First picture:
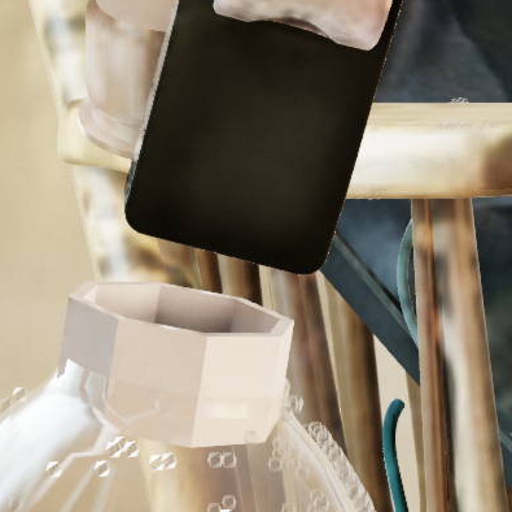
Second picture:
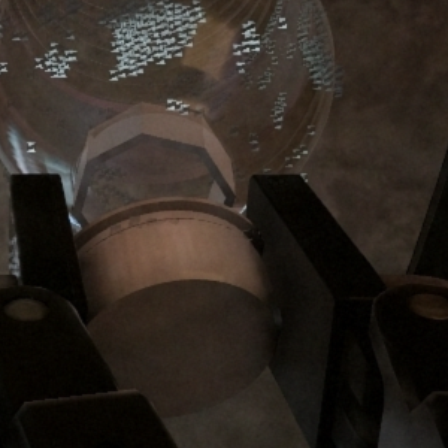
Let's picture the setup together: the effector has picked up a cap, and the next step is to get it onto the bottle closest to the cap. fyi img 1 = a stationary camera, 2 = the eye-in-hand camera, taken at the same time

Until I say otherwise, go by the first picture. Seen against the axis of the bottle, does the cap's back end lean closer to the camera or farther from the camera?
closer
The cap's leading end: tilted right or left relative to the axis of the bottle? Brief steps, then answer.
Leading end at [219, 117]
10 mm back along its center line: [216, 29]
If it were straight, that would be at [233, 25]
The difference has a component of 16.8 px left
At about 9.47 px/mm, that's 16.8 / 9.47 = 1.8 mm
Its back end leans asin(1.8 / 10) = 10° that way, so its leading end points right
Final answer: right
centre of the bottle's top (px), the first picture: [181, 308]
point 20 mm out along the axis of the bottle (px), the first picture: [209, 126]
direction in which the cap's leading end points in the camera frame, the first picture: [0.08, 0.94, 0.34]
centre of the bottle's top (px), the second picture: [152, 205]
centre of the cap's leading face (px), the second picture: [156, 277]
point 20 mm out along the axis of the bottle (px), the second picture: [154, 277]
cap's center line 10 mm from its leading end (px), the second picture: [172, 330]
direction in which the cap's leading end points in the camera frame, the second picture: [-0.06, -0.62, 0.79]
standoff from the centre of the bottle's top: 21.3 mm
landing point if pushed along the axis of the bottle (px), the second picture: [154, 200]
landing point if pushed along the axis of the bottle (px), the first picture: [189, 310]
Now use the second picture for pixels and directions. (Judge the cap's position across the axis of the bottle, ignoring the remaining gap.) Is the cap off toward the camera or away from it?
toward
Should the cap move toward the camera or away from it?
away
